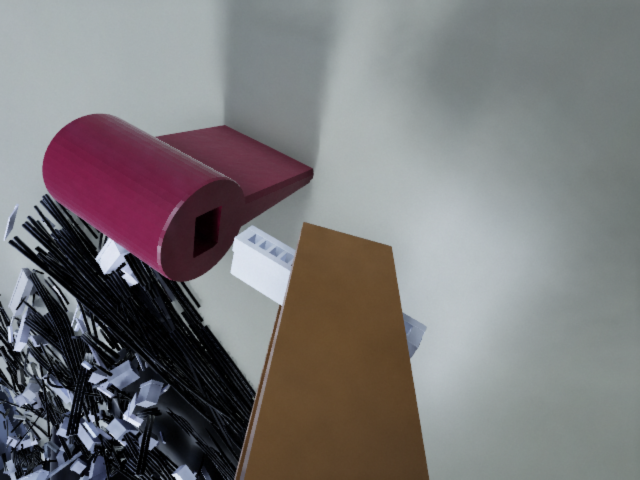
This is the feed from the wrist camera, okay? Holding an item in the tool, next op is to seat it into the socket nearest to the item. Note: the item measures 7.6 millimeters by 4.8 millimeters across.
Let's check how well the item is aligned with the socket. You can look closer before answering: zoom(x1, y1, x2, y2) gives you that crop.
zoom(130, 120, 310, 300)
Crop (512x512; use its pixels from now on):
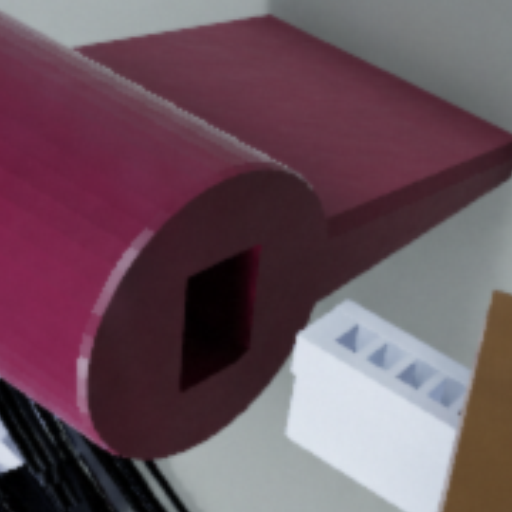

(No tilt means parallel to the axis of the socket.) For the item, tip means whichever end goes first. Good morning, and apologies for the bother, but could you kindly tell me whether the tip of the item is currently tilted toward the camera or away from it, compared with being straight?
Toward

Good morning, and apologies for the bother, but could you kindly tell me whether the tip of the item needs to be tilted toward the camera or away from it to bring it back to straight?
Away

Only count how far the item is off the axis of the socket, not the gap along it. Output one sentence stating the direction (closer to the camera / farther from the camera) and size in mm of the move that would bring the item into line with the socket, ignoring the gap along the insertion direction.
Move it 4.8 mm farther from the camera.

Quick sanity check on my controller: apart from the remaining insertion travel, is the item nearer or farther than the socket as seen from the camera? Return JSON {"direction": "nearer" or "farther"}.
{"direction": "nearer"}

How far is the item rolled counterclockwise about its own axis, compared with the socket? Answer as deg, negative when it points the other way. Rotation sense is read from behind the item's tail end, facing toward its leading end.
1

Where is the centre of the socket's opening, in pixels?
[220, 318]

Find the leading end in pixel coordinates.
[312, 365]

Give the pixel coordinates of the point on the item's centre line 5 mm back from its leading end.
[383, 408]

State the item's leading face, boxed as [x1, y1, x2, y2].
[277, 296, 348, 433]

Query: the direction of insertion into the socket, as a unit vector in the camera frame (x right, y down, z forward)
[-0.83, -0.47, 0.30]

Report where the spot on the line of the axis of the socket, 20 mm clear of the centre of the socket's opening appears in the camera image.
[472, 474]

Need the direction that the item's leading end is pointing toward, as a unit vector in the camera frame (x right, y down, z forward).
[-0.84, -0.47, 0.25]

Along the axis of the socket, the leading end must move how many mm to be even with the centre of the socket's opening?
9.9 mm

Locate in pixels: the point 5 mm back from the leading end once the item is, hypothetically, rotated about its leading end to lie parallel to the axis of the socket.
[381, 407]

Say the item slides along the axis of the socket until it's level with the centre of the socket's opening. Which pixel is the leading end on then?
[187, 288]

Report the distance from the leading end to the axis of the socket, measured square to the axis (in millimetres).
4.9 mm
